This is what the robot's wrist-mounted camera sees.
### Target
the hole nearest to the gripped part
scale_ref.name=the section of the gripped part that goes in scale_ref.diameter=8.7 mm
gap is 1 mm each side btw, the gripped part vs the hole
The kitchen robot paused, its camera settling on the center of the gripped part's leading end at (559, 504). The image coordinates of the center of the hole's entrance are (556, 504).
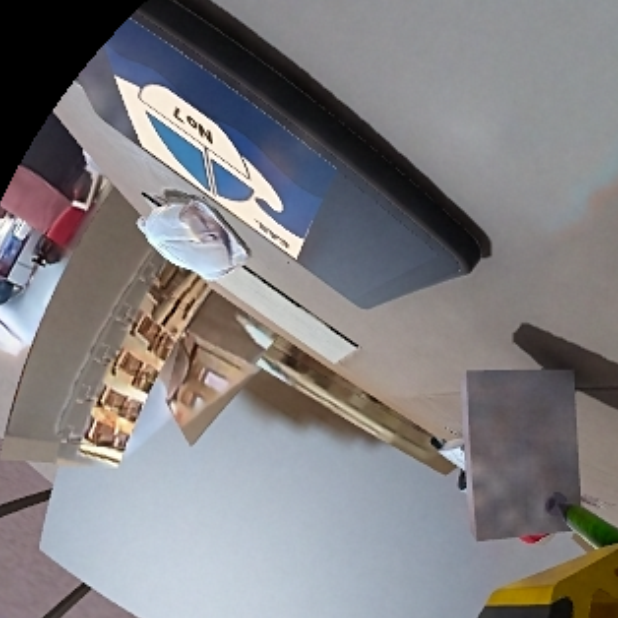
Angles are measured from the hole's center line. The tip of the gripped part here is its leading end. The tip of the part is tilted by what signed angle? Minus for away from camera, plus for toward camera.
+3°
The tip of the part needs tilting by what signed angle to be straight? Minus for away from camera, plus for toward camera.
-3°
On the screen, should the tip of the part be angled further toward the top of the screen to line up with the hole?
No
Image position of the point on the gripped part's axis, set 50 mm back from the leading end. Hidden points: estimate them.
(607, 539)
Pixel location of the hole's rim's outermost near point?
(544, 500)
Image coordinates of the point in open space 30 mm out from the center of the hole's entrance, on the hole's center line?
(579, 512)
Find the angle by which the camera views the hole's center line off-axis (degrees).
18°
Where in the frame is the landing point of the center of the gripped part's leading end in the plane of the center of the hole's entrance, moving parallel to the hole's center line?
(556, 503)
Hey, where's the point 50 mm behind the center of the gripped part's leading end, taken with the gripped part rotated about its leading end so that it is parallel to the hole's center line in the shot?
(606, 519)
